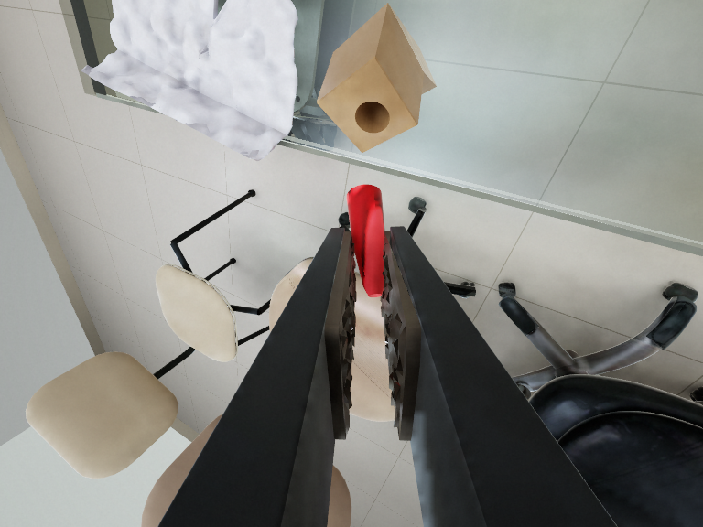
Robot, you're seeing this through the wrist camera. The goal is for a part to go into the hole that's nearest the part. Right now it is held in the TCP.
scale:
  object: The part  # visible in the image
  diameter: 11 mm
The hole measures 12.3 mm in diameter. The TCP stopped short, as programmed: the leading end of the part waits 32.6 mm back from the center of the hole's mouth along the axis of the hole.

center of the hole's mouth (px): x=372, y=118
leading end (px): x=364, y=196
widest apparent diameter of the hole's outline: 35 px
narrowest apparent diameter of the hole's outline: 31 px
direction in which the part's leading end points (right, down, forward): [-0.07, -0.91, 0.40]
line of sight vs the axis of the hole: 39 degrees
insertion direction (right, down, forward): [0.18, -0.91, 0.38]
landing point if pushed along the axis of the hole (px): x=378, y=122
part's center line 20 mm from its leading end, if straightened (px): x=352, y=253
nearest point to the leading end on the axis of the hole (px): x=356, y=192

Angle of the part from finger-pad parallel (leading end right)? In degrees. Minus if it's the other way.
-5

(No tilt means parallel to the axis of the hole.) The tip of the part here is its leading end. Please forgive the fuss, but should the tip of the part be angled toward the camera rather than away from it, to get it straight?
Yes

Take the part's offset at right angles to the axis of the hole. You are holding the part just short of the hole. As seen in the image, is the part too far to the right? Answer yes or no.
Yes

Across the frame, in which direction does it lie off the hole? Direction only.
right

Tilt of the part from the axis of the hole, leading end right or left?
left

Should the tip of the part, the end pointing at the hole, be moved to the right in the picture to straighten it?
Yes

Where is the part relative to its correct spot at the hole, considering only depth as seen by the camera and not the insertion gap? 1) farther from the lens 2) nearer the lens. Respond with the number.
1

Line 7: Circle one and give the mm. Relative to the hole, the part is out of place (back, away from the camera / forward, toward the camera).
Back, away from the camera, 1.0 mm
